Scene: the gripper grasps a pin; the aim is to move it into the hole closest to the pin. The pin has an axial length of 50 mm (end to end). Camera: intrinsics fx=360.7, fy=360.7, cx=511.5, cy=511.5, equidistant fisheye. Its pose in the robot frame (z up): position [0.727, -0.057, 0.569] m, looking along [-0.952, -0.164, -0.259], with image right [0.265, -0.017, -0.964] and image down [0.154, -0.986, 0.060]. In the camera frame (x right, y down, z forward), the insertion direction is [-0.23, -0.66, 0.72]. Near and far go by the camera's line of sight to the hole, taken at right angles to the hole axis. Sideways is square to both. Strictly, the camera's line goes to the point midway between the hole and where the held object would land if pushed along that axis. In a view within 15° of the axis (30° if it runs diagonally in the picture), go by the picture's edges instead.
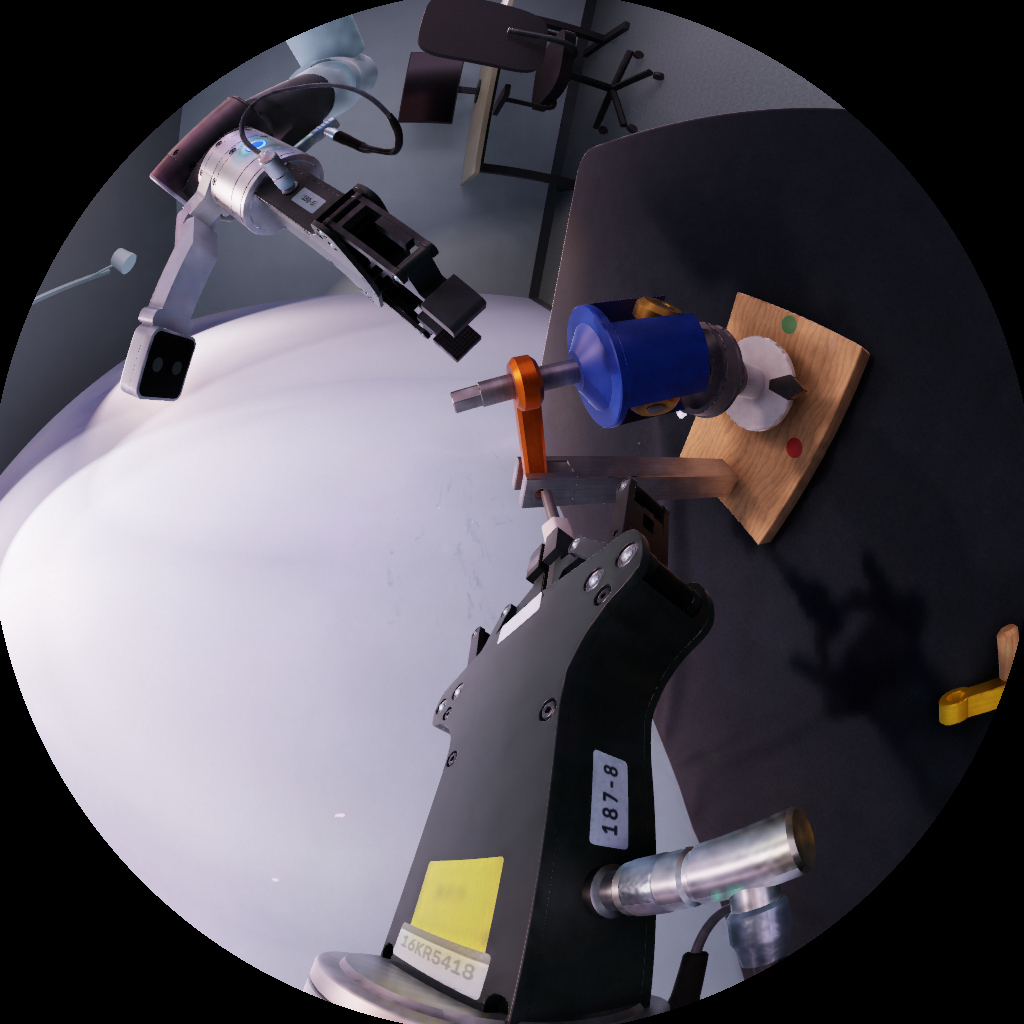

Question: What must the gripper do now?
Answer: Tilt the pin's tail end 6° to the right and 8° further from the camera, pivoting on its leading end. Shift the pin 2.5 mm to the left and 2.9 mm further from the camera. Then guide it straight in.
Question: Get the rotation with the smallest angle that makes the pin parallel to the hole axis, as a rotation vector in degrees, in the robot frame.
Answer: [5, 8, -4]
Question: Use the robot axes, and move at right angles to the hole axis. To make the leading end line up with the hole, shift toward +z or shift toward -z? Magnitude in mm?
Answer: 0.7 mm +z
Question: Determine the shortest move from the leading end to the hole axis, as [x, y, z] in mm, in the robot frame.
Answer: [-2.0, -3.2, 0.7]
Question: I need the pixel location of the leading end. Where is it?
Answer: (546, 493)
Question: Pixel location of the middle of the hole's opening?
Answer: (541, 493)
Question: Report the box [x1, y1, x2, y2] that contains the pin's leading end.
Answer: [540, 488, 551, 497]
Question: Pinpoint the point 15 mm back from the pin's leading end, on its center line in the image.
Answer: (551, 510)
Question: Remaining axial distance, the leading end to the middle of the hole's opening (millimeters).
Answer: 4.2 mm
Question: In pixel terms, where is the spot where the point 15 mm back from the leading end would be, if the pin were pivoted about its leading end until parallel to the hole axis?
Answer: (555, 511)
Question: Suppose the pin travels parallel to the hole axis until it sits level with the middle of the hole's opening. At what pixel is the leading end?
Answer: (543, 488)
